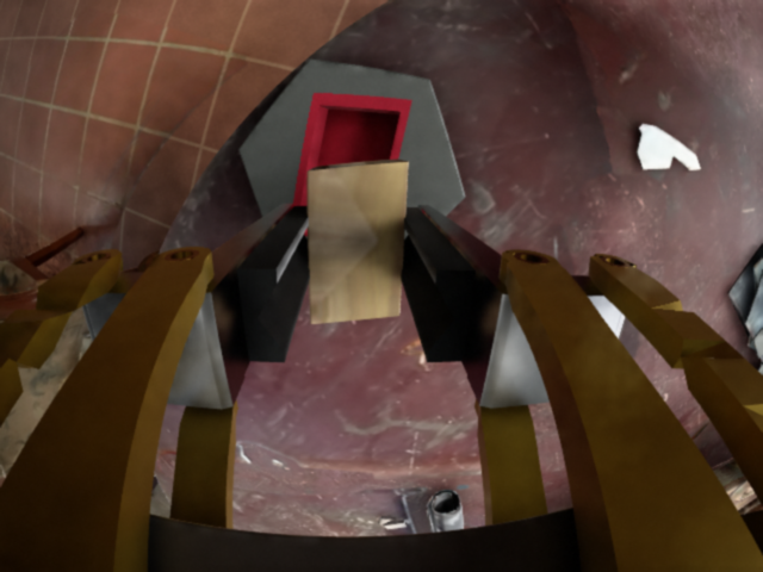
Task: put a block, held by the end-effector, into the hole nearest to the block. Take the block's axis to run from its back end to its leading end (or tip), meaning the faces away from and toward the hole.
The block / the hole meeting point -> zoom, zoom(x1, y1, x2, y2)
zoom(110, 10, 520, 420)
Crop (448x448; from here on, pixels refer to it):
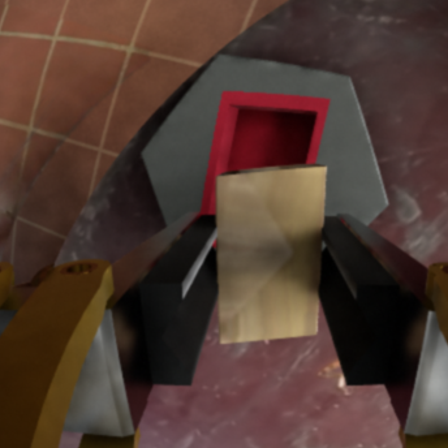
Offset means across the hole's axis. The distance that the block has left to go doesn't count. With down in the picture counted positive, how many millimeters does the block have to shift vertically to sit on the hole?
-21.3 mm
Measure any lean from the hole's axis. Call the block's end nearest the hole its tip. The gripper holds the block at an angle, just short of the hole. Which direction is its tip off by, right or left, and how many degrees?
Left, 10 degrees
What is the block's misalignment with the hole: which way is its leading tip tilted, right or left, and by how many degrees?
Left, 10 degrees
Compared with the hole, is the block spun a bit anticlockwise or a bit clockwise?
anticlockwise
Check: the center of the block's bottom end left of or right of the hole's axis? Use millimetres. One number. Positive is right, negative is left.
8.7
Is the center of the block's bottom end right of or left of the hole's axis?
Right
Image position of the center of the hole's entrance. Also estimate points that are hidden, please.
(258, 173)
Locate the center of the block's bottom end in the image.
(268, 238)
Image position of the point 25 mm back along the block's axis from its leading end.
(268, 256)
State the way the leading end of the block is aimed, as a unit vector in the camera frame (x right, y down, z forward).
[-0.07, -0.36, 0.93]
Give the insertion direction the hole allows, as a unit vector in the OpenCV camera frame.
[0.11, -0.36, 0.93]
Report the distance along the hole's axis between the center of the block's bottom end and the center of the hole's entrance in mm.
Hard to tell when looking along the axis: probably 19 to 36 mm. A look from the side would help.
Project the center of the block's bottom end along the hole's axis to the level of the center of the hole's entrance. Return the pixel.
(280, 225)
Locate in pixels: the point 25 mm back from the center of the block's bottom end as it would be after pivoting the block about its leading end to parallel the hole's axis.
(253, 256)
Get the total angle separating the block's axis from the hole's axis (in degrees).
10°
